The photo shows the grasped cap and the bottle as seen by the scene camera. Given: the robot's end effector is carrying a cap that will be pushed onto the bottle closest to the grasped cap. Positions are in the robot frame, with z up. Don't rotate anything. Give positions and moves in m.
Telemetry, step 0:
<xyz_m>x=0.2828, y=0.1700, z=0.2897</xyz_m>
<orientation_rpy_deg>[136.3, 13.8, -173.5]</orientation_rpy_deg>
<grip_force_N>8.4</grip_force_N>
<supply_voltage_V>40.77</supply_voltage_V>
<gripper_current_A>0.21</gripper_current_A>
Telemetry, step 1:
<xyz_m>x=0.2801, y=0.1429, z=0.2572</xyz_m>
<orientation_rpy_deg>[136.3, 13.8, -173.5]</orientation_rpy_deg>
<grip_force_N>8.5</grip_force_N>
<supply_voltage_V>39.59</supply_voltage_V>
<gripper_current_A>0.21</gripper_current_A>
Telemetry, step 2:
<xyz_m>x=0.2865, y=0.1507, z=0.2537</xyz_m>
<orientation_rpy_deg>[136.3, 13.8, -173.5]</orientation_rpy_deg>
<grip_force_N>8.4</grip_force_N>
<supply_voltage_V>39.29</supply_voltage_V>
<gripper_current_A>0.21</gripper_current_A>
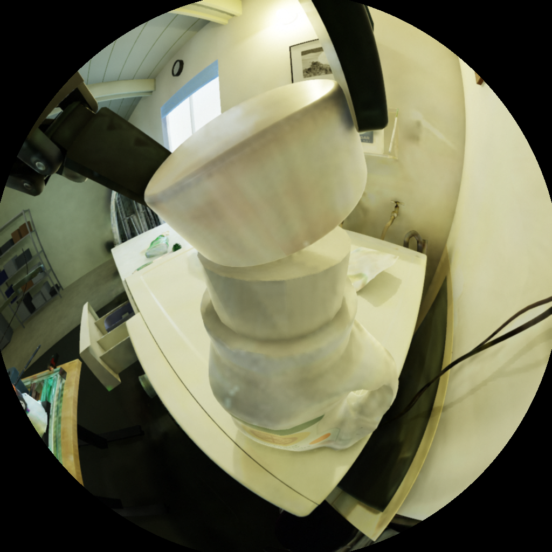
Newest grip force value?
8.4 N

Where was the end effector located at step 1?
x=0.2801, y=0.1429, z=0.2572

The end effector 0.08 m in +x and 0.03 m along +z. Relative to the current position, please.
x=0.0800, y=0.0000, z=0.0300
